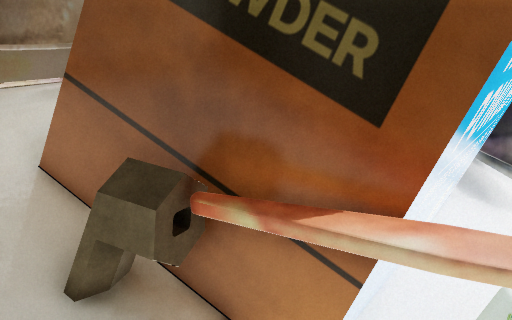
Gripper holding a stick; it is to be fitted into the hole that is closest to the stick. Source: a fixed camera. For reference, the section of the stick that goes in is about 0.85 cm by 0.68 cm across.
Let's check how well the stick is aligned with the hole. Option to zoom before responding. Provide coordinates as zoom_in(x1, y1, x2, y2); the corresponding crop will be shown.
zoom_in(120, 150, 260, 290)
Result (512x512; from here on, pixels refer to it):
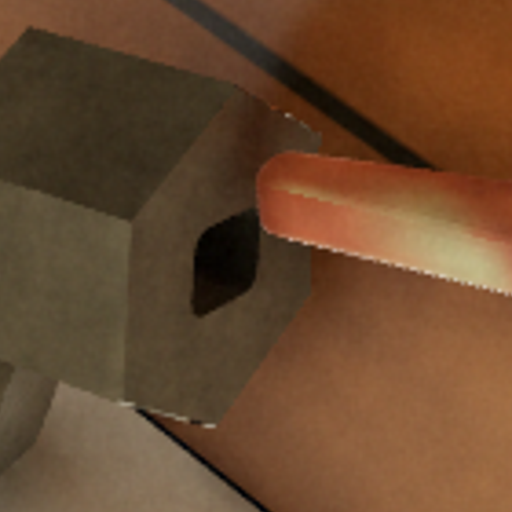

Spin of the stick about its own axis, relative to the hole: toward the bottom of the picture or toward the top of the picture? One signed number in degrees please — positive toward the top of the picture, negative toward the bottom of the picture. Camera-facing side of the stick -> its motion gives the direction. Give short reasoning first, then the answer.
Across its leading end, its midline runs from (259, 159) to (266, 219)
Matched to the hole, that would run from (264, 155) to (262, 223)
So it's rolled about 15° toward the bottom of the picture
=> -15

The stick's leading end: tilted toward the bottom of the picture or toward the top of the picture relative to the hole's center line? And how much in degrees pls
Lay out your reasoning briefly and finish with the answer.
Leading end at (263, 189)
10 mm back along its center line: (360, 208)
If it were straight, that would be at (352, 217)
The difference has a component of 11.2 px toward the top of the picture
At about 10.91 px/mm, that's 11.2 / 10.91 = 1.0 mm
Its tail end leans asin(1.0 / 10) = 6° that way, so its leading end points toward the bottom of the picture
=> 6° down

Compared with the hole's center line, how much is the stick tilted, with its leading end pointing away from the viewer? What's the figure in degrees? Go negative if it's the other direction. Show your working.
If it were straight, the stick would be seen about 59° from end-on
It's seen about 66° from end-on
Its tail end leans 66 - 59 = 7° away from the viewer, so its leading end points toward the viewer
=> -7

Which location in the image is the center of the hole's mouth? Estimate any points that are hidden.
(226, 261)

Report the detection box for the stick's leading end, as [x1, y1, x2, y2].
[247, 150, 278, 229]

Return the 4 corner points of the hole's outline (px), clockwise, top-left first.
(195, 234), (261, 202), (256, 287), (190, 323)

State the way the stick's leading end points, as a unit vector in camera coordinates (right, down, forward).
[-0.94, -0.15, 0.32]

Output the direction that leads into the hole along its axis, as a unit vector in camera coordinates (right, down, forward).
[-0.87, -0.22, 0.44]

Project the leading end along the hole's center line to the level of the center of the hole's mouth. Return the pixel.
(242, 183)
